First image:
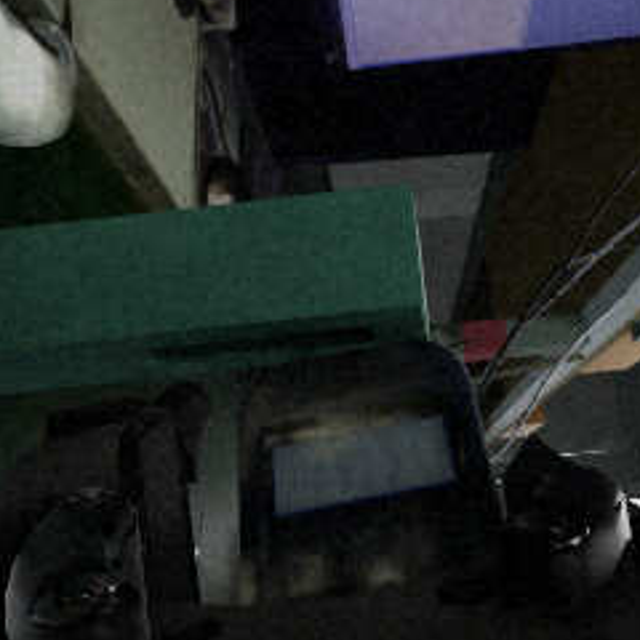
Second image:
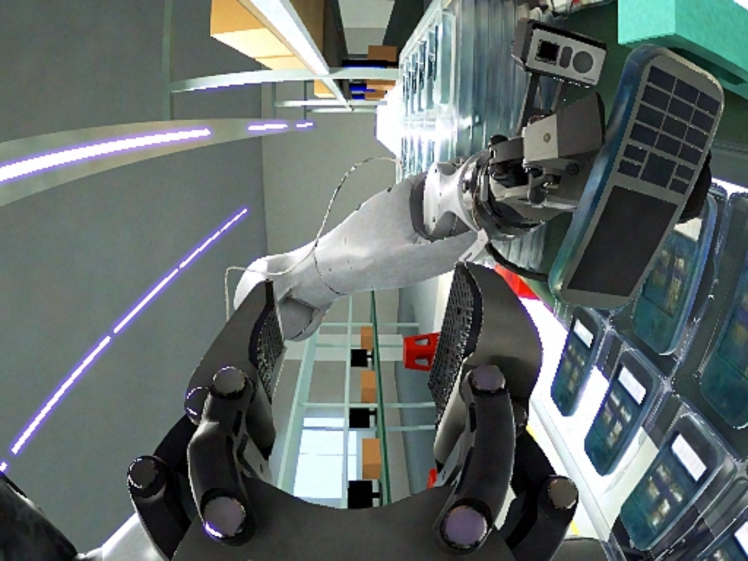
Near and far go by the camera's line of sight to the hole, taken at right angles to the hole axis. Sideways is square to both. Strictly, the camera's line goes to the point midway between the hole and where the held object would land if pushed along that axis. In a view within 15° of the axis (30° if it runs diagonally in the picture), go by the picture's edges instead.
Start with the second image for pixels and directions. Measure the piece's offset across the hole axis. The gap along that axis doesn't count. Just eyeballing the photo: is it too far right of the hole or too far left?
It's too far left.

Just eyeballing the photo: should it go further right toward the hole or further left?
It should go further right.

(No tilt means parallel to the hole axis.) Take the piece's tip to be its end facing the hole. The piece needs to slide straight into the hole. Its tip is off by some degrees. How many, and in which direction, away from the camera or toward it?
6.6 degrees, toward the camera.

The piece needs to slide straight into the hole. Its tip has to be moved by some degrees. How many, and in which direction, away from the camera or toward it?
6.6 degrees, away from the camera.

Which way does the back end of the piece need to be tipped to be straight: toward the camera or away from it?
The back end needs to be tipped toward the camera.

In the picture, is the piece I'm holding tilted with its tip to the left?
No

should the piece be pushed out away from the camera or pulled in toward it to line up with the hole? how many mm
pushed out away from the camera, 19 mm

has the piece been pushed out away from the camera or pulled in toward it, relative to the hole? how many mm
pulled in toward the camera, 19 mm

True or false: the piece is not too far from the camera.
True
